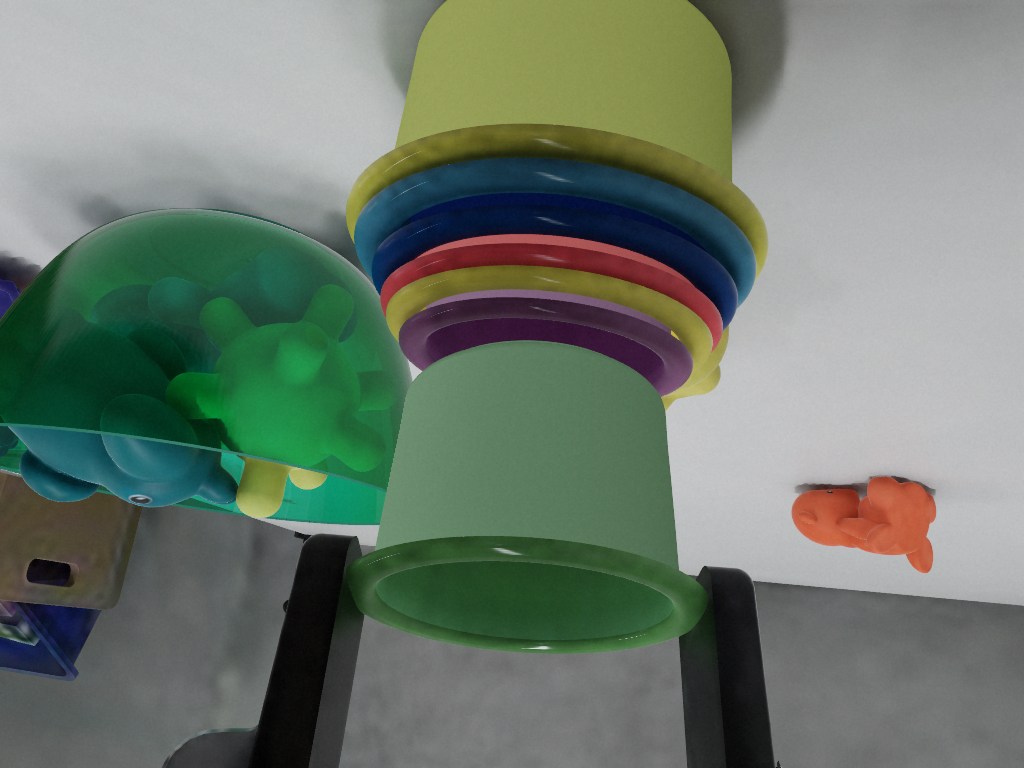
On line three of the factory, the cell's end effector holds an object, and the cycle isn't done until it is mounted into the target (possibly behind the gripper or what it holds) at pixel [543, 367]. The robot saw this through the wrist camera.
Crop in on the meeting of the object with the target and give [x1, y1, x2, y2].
[280, 10, 890, 620]
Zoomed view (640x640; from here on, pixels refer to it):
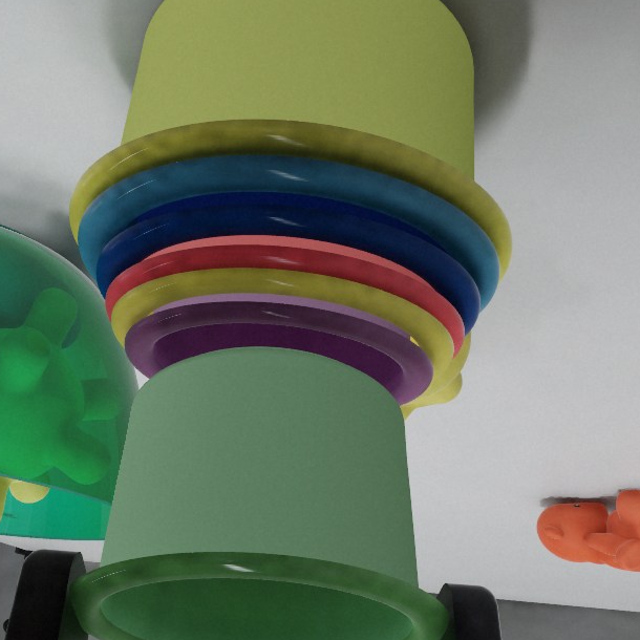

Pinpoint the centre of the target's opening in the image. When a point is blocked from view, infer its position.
(276,375)

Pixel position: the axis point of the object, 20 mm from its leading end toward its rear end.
(261,525)

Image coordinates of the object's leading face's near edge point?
(273,340)

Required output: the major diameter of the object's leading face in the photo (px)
259

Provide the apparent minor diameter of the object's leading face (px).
127

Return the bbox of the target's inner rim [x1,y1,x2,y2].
[150, 325, 405, 413]

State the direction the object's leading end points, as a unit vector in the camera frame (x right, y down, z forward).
[0.06, -0.86, 0.51]

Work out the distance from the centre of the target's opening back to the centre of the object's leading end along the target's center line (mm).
13.5

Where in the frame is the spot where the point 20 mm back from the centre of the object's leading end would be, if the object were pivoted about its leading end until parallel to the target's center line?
(254,532)

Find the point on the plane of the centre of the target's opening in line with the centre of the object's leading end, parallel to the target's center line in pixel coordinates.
(275,337)

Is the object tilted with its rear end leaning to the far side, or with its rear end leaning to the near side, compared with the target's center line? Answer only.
near side

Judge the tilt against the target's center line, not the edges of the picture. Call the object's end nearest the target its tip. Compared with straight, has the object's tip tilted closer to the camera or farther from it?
Farther from the camera.

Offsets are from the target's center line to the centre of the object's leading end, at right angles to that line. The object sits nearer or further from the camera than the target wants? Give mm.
Nearer, 20.0 mm.

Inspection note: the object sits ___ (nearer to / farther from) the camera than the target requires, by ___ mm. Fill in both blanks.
Nearer to, 20.0 mm

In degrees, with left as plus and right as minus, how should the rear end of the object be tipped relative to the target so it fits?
+3°

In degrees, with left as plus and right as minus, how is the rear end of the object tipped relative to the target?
-3°
